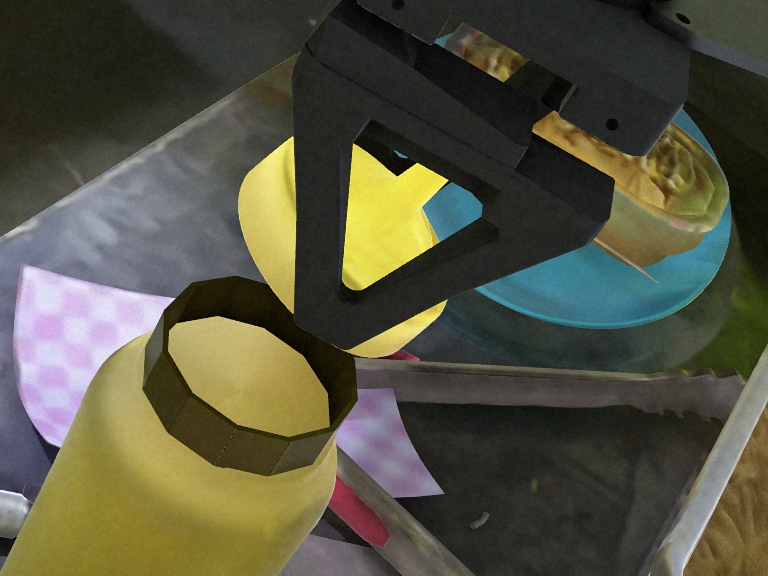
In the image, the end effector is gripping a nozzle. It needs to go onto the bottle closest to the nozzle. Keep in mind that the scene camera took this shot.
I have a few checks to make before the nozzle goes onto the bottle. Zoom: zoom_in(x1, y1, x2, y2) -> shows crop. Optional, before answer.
zoom_in(80, 60, 520, 500)
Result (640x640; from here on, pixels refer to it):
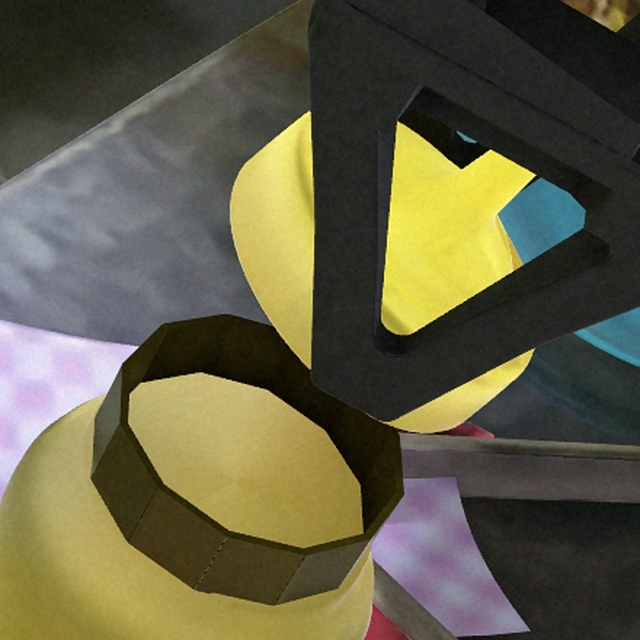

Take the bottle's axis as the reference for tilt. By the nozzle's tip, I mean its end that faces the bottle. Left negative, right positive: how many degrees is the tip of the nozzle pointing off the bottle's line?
-17°

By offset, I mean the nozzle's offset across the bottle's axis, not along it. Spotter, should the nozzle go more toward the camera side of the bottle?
Yes

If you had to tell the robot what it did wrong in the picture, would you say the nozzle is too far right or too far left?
I'd say it's too far right.
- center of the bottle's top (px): (264, 429)
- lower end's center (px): (356, 291)
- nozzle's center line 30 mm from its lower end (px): (479, 191)
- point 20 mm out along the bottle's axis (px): (311, 348)
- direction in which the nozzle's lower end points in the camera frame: [-0.68, 0.53, 0.51]
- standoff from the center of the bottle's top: 12.9 mm
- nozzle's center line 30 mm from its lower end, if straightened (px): (431, 165)
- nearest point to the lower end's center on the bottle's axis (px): (294, 378)
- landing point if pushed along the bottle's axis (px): (326, 341)
